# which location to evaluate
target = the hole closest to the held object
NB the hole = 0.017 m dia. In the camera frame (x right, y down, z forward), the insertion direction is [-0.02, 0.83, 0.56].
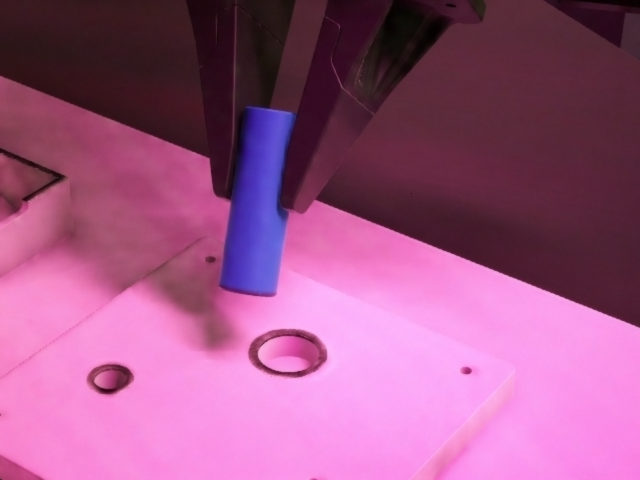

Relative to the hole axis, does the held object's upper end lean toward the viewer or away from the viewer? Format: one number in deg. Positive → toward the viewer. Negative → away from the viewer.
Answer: -30
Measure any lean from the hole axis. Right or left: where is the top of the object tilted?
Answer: right
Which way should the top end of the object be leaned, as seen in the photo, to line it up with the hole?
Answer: Left
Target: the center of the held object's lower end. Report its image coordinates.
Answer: (247, 292)
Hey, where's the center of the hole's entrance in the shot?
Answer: (288, 352)
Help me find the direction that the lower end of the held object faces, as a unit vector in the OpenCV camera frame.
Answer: [-0.15, 0.99, 0.06]
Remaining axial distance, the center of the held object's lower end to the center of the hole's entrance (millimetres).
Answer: 20.8 mm
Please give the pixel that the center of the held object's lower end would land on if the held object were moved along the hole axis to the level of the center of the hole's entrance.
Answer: (248, 352)
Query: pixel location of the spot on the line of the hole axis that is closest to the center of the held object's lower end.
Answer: (288, 292)
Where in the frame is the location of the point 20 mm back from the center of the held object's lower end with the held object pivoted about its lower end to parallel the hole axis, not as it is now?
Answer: (246, 230)
